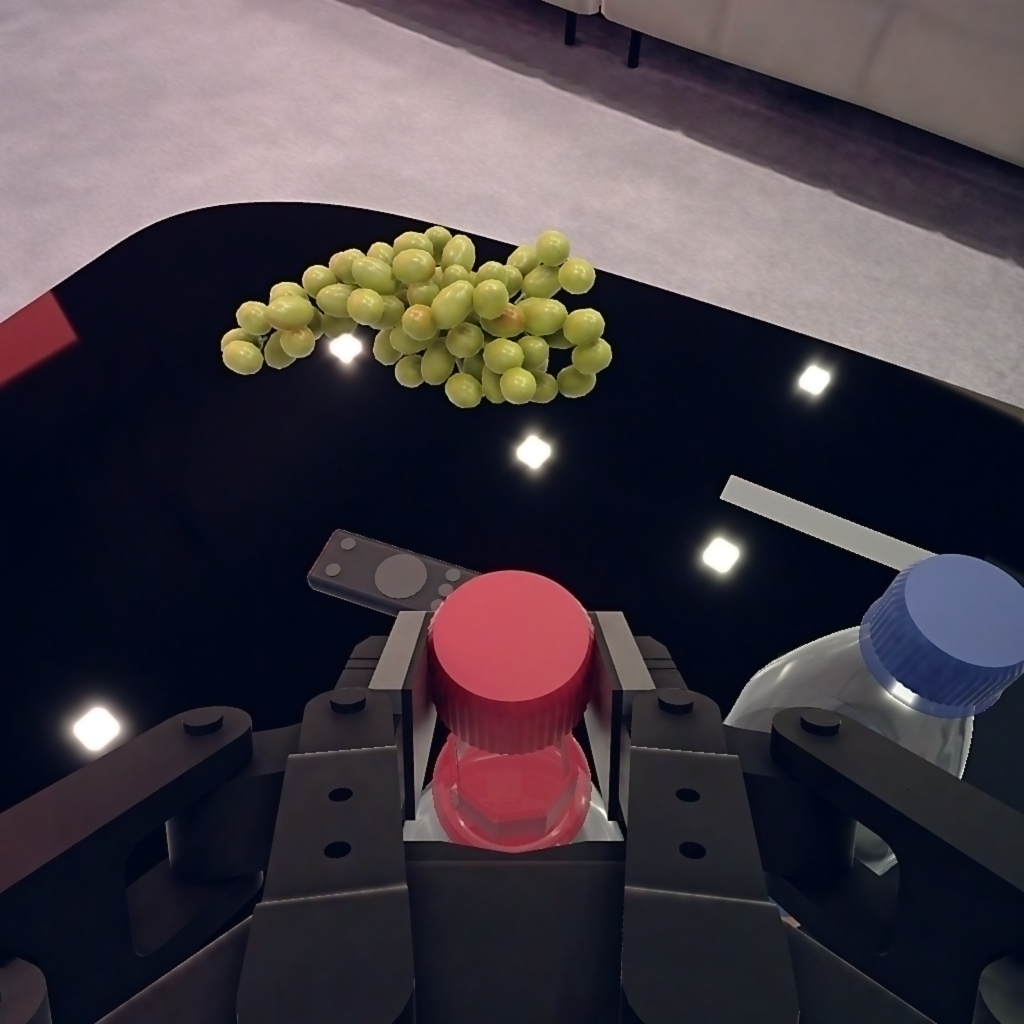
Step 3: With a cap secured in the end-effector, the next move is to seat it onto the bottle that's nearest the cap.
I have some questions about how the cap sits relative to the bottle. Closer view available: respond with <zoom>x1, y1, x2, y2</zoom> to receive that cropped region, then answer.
<zoom>350, 530, 790, 970</zoom>
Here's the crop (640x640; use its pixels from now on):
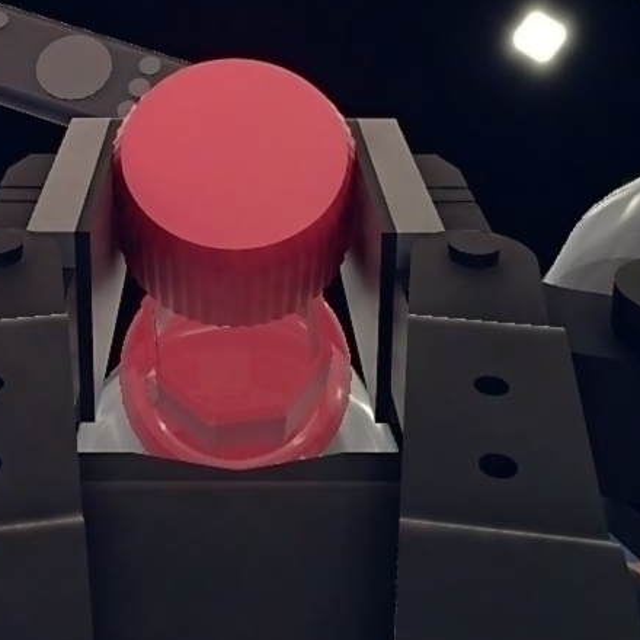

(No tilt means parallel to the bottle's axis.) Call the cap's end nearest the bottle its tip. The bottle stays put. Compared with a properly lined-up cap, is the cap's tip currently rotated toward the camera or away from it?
The tip is rotated 6° toward the camera.

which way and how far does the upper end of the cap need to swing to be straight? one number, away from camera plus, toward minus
-6°
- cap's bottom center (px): (234,217)
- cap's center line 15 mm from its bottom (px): (234,152)
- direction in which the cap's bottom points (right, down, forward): [0.00, 0.67, 0.74]

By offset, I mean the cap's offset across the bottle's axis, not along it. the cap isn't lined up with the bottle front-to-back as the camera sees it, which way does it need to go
forward, toward the camera
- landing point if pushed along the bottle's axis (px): (234,234)
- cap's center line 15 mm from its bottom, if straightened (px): (234,163)

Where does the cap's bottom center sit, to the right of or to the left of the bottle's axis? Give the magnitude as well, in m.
0.000 m
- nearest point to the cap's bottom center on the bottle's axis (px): (236,311)
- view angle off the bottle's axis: 20°
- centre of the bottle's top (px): (235,327)
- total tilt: 6°
